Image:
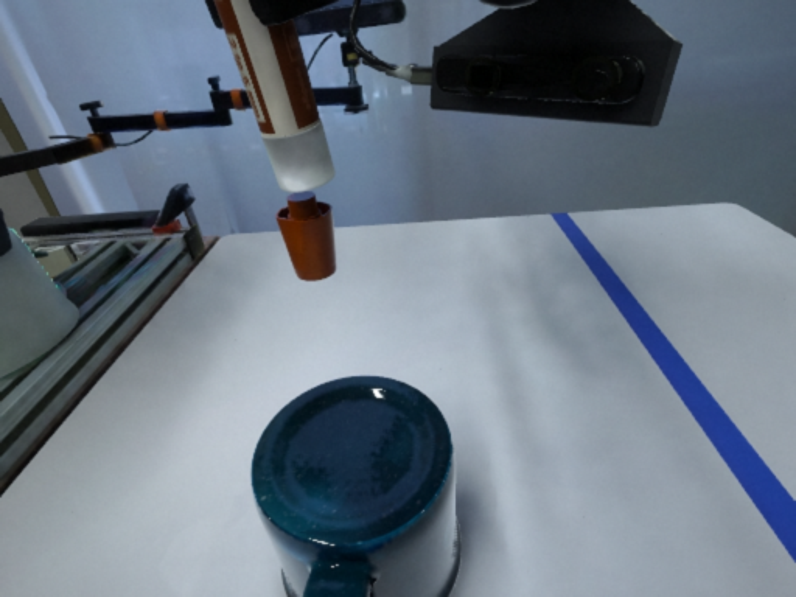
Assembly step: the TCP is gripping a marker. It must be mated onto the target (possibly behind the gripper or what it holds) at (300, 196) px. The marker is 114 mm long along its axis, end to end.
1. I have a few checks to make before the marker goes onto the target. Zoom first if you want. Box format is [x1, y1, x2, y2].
[230, 50, 390, 210]
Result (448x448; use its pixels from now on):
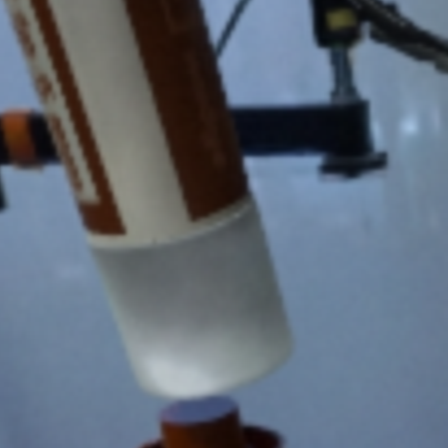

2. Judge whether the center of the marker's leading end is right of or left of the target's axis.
right

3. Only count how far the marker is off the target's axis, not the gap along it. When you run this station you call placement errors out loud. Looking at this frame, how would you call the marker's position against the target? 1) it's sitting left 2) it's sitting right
2

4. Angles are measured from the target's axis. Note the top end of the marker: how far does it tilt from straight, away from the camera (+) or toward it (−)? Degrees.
-4.0°

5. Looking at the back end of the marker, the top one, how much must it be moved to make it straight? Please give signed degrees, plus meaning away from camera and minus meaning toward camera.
+4.0°

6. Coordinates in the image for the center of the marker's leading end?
(217, 364)

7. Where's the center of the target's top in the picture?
(198, 409)

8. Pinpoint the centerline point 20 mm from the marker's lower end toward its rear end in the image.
(159, 178)

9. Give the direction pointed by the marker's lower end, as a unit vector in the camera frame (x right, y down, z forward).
[0.16, 0.77, 0.62]

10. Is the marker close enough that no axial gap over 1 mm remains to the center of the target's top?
no

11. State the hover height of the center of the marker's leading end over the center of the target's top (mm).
5.7

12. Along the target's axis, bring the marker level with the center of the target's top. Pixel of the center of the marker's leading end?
(226, 413)

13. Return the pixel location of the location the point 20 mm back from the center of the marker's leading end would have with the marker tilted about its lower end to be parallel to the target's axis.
(179, 172)

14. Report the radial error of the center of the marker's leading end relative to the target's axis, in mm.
4.4
